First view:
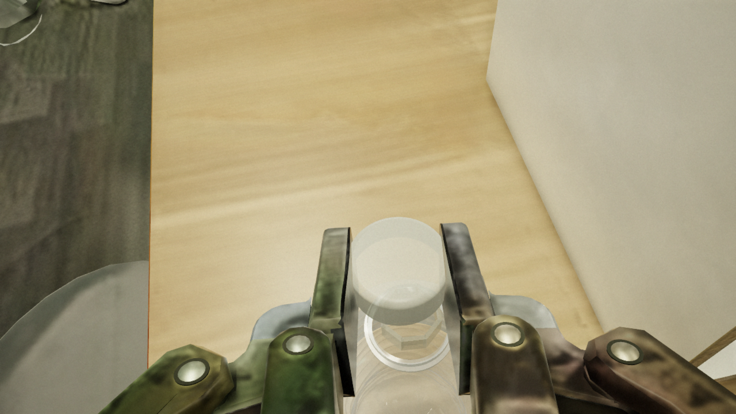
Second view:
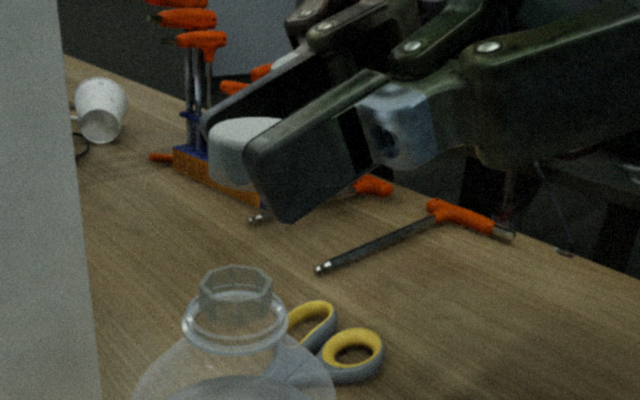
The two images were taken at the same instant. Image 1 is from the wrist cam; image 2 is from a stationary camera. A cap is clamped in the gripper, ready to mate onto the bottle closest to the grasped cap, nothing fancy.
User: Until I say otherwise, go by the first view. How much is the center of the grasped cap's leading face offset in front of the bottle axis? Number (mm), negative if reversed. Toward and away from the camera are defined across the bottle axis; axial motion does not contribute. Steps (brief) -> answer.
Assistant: The first view: lower end at (398, 279), bottle at (410, 311)
The second view: lower end at (259, 172), bottle at (236, 282)
Let g be the gap along the axis, d the offset away from the first view's camera, and s the offset to the right in the first view
s ≈ -3.0 mm
In the first view it looks 8.1 mm out along the axis: 0.39 g + 0.92 d + 0.02 s = 8.1
In the second view it looks 27.3 mm out along the axis: 0.85 g - 0.19 d + 0.48 s = 27.3
Solving: g = 32.7 mm, d = -5.0 mm
Final answer: 5.0

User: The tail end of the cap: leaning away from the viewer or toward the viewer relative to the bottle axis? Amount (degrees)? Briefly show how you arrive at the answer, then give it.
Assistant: Lower end at (398, 279)
10 mm back along its center line: (397, 260)
If it were straight, that would be at (398, 260)
The difference has a component of 0.5 px away from the viewer
At about 3.66 px/mm, that's 0.5 / 3.66 = 0.1 mm
Its tail end leans asin(0.1 / 10) = 1° that way, so its lower end points toward the viewer
Final answer: 1° away

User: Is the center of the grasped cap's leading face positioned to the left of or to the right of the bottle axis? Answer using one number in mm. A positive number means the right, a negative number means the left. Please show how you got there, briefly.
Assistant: Lower end at (398, 279), bottle at (410, 311)
Gap along the axis ≈ 32.6 mm
Pushed straight on, it lands at (400, 326)
Its miss has a component of 9.9 px to the left
Scale that way ≈ 3.25 px/mm
Offset = 9.9 / 3.25 = 3.0 mm
Final answer: -3.0
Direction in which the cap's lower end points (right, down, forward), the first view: [0.07, 0.56, 0.82]
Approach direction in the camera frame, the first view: [0.06, 0.55, 0.83]
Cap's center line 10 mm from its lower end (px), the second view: (260, 134)
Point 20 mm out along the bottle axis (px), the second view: (236, 216)
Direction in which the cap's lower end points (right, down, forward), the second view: [-0.06, 0.92, 0.40]
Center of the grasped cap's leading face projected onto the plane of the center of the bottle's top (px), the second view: (257, 283)
